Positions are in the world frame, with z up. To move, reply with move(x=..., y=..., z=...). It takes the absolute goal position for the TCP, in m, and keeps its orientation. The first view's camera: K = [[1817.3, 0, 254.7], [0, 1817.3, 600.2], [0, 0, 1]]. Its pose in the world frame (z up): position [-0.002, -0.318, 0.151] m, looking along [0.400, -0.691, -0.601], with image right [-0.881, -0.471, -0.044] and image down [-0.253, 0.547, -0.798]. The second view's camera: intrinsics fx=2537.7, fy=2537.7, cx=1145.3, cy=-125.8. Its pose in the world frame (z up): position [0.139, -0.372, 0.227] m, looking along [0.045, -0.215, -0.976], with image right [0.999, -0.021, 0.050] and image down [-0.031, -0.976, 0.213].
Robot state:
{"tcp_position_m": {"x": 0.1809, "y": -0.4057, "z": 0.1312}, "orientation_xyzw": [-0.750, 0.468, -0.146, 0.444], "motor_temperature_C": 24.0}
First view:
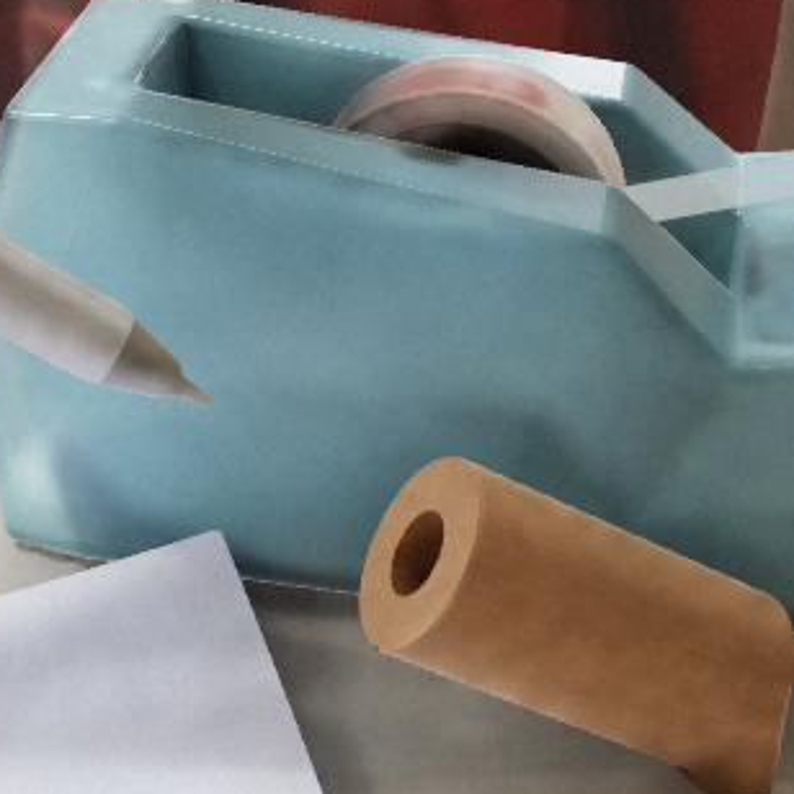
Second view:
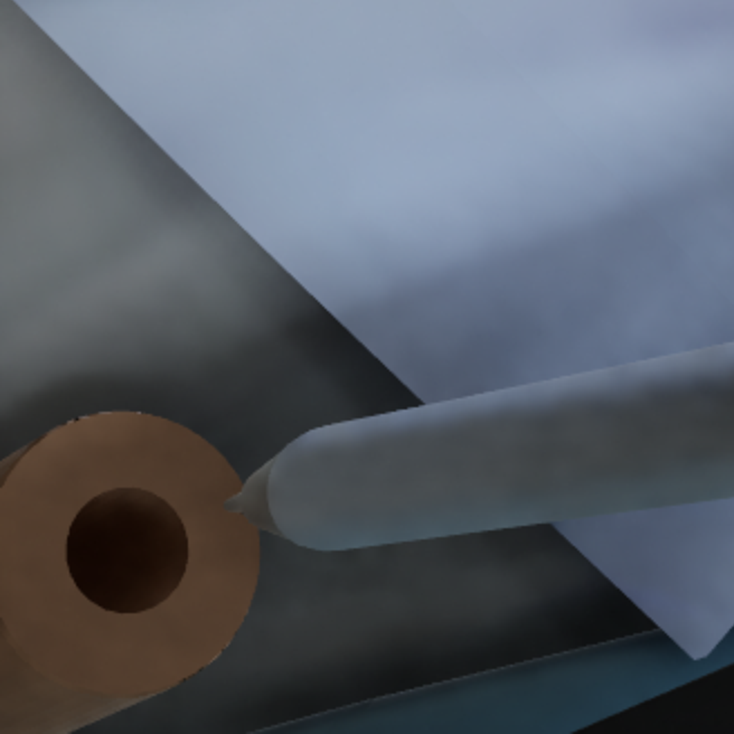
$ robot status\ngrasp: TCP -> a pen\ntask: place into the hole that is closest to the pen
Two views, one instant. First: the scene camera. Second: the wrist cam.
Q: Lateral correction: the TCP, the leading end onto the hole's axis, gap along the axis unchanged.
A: move(x=0.1854, y=-0.4048, z=0.1248)
